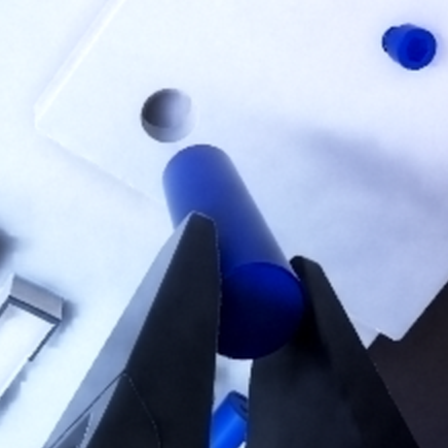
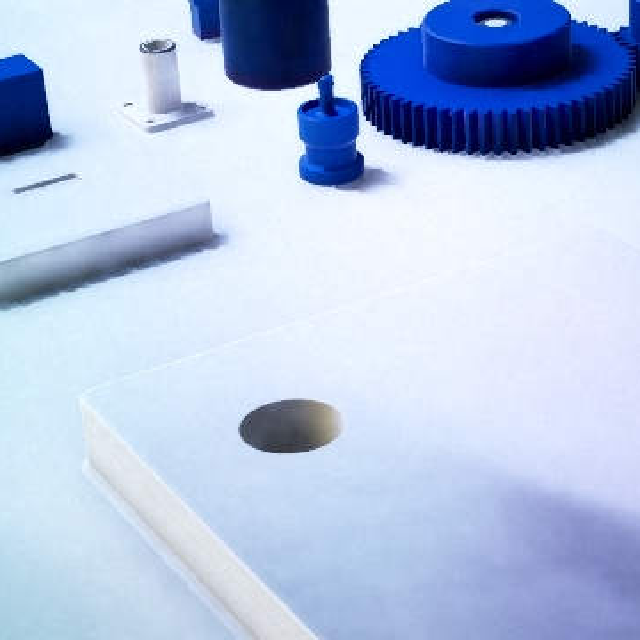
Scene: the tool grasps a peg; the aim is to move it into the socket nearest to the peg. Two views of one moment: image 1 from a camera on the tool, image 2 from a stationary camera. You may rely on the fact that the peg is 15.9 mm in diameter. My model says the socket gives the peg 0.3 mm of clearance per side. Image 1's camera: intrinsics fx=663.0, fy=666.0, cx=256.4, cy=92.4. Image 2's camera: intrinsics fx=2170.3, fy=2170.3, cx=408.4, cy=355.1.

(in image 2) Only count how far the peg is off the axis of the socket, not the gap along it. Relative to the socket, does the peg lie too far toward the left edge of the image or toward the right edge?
It lies too far toward the right edge.
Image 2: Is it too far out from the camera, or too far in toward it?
Too far out from the camera, 4 mm.
